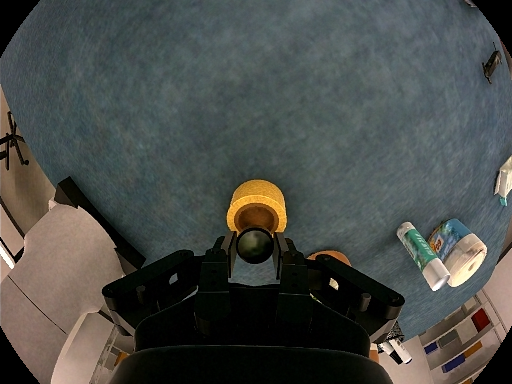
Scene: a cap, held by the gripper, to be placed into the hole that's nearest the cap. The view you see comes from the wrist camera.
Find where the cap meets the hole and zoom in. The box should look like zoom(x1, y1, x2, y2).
zoom(210, 190, 310, 290)
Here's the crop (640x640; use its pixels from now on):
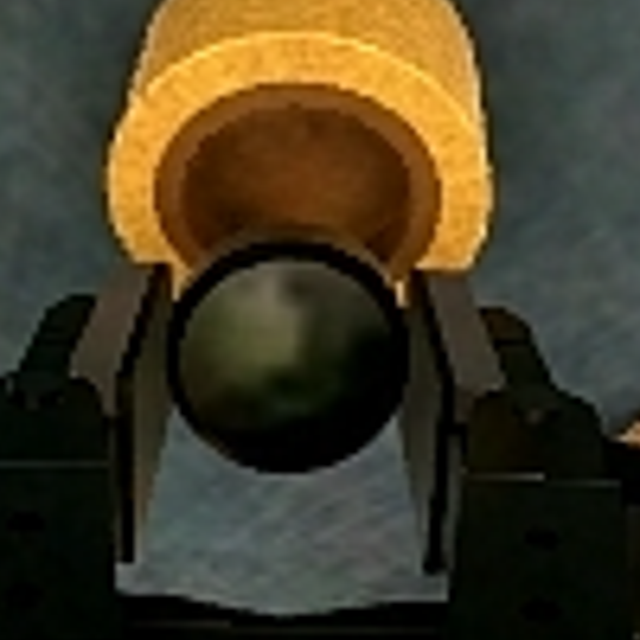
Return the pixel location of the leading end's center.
(287, 330)
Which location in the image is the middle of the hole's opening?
(297, 204)
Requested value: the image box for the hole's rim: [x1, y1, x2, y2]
[180, 105, 414, 293]
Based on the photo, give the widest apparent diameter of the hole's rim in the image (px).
234
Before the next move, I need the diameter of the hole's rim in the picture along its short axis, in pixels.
187
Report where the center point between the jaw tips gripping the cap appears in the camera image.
(286, 358)
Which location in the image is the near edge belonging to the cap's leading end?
(298, 217)
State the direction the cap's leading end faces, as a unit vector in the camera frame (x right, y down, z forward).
[0.02, -0.01, 1.00]
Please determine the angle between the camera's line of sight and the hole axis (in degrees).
36
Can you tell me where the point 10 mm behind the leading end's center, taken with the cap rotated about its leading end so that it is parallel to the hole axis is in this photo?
(282, 383)
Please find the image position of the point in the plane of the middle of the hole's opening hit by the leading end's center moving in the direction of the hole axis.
(294, 256)
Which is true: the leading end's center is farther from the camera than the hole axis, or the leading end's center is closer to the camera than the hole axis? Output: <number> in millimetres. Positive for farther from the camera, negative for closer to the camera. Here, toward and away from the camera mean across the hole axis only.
9.1
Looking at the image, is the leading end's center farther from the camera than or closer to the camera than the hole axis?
Farther
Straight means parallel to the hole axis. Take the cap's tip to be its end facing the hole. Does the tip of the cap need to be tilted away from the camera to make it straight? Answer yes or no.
no
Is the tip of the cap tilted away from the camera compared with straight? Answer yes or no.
yes
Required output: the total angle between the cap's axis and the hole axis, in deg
27
